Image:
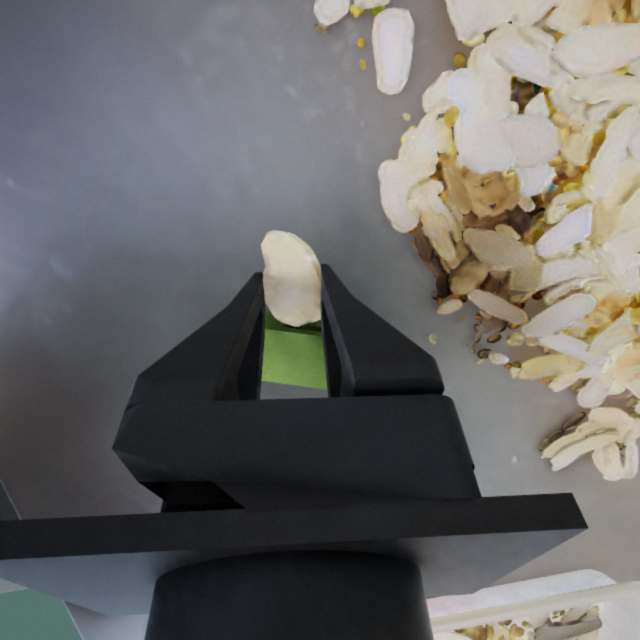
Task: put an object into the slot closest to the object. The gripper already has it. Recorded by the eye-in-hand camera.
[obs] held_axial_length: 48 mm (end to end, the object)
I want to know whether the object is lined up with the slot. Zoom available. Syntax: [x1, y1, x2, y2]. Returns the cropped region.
[190, 180, 380, 370]
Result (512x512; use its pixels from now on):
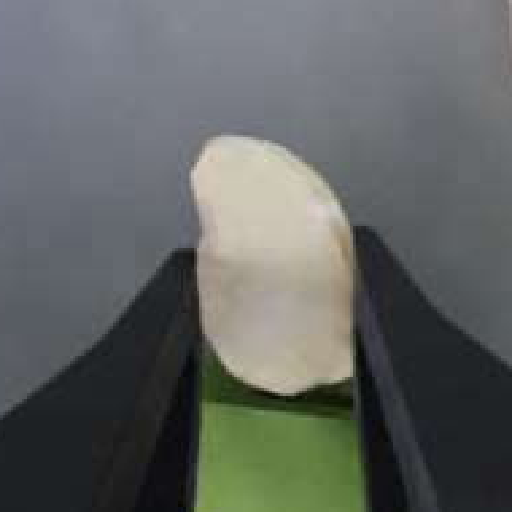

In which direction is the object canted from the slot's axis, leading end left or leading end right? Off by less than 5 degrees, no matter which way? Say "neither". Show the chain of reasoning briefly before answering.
Leading end at (296, 392)
30 mm back along its center line: (267, 244)
If it were straight, that would be at (303, 230)
The difference has a component of 34.4 px left
At about 7.07 px/mm, that's 34.4 / 7.07 = 4.9 mm
Its back end leans asin(4.9 / 30) = 9° that way, so its leading end points right
Final answer: Right

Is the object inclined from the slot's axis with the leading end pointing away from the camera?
Yes

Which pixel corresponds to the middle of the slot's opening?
(332, 400)

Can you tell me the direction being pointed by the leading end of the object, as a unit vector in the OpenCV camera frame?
[0.10, 0.70, 0.70]

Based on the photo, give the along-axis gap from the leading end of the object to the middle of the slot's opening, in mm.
2.0

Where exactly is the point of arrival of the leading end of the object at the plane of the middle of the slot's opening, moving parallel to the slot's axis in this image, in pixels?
(296, 401)
